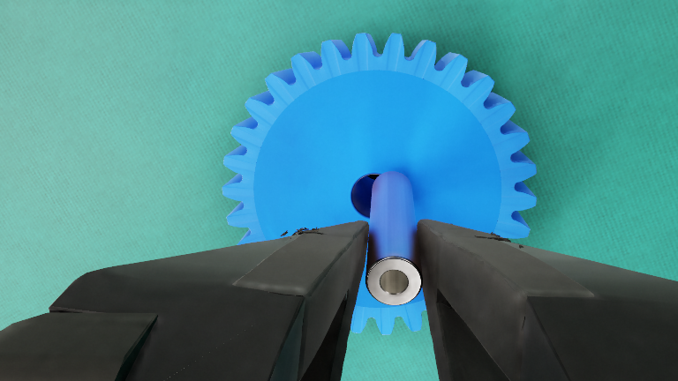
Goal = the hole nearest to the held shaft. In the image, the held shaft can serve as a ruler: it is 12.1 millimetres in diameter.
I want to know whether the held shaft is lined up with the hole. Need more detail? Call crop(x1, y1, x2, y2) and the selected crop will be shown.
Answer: crop(320, 110, 460, 250)
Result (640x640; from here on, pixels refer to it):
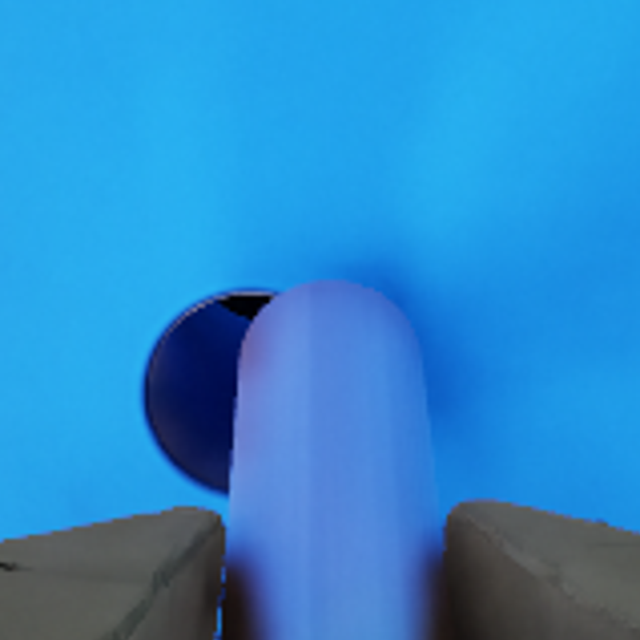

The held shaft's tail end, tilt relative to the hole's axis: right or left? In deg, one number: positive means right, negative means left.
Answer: 1

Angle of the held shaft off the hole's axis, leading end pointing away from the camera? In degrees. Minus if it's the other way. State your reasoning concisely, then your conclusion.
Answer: Leading end at (330, 363)
30 mm back along its center line: (334, 564)
If it were straight, that would be at (325, 513)
The difference has a component of 51.2 px away from the camera
At about 17.27 px/mm, that's 51.2 / 17.27 = 3.0 mm
Its tail end leans asin(3.0 / 30) = 6° that way, so its leading end points towards the camera
Final answer: -6

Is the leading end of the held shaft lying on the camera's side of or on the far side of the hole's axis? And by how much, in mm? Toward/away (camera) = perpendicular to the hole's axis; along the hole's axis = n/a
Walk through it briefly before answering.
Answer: Leading end at (330, 363), hole at (250, 396)
Gap along the axis ≈ 1.8 mm
Pushed straight in, it lands at (330, 356)
Its miss has a component of 46.6 px towards the camera
Scale that way ≈ 14.28 px/mm
Offset = 46.6 / 14.28 = 3.3 mm
Final answer: 3.3 mm to the camera's side
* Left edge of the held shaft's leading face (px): (239, 356)
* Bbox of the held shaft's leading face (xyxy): [240, 278, 421, 446]
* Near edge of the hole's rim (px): (259, 296)
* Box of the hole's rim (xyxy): [149, 296, 353, 493]
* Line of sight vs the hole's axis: 17°
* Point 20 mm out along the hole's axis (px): (237, 491)
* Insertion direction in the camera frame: [0.11, -0.27, 0.96]
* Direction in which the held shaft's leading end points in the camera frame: [0.09, -0.37, 0.93]
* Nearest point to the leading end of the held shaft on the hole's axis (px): (249, 403)
